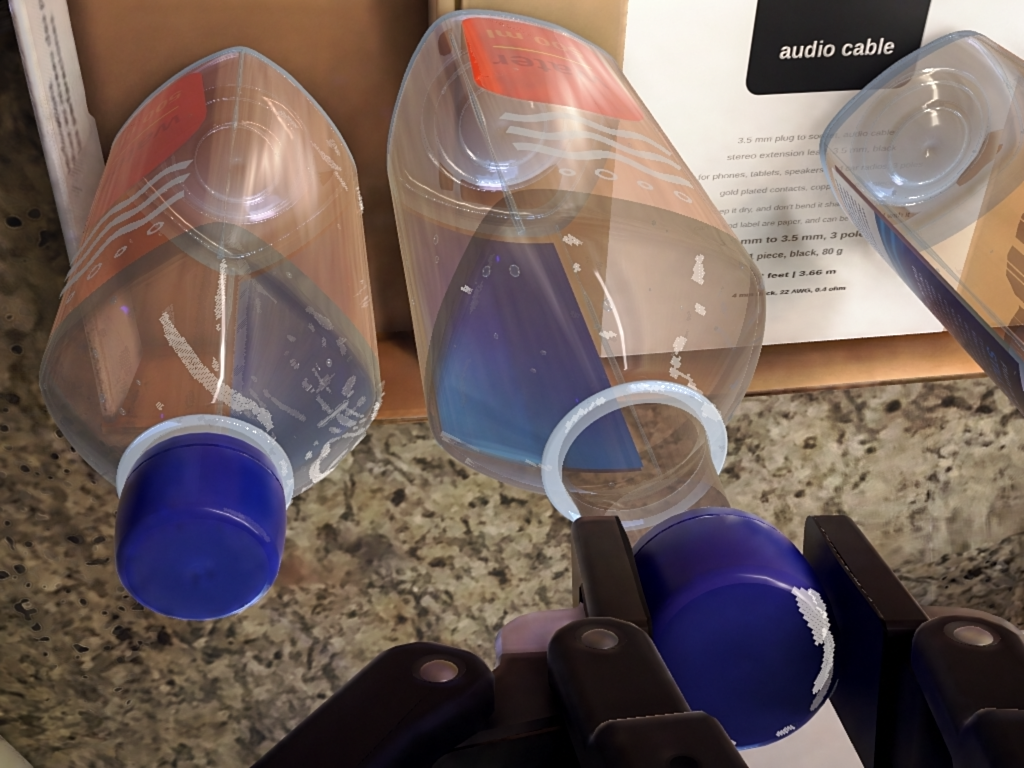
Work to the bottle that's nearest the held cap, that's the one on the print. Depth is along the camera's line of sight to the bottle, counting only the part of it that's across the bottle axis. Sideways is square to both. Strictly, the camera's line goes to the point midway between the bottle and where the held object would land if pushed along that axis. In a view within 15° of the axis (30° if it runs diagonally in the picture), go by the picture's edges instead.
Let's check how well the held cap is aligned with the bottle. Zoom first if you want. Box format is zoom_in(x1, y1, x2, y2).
zoom_in(510, 308, 970, 768)
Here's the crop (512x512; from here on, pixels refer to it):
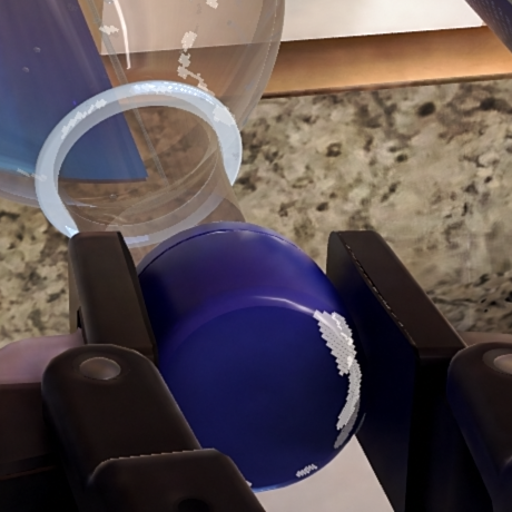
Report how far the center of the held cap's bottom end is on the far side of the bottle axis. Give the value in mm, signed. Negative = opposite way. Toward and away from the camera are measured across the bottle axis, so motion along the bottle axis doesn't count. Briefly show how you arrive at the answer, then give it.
Leading end at [220, 317], bottle at [170, 250]
Gap along the axis ≈ 11.9 mm
Pushed straight on, it lands at [195, 258]
Its miss has a component of 15.8 px away from the camera
Scale that way ≈ 4.75 px/mm
Offset = 15.8 / 4.75 = 3.3 mm
=> 3.3
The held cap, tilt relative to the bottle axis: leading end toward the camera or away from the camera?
away
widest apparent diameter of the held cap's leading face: 214 px
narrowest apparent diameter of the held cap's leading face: 192 px
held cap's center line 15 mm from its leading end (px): [245, 371]
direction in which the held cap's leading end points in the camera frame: [-0.03, -0.26, 0.96]
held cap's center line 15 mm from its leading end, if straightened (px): [256, 403]
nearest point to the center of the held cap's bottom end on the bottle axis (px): [194, 310]
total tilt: 22°
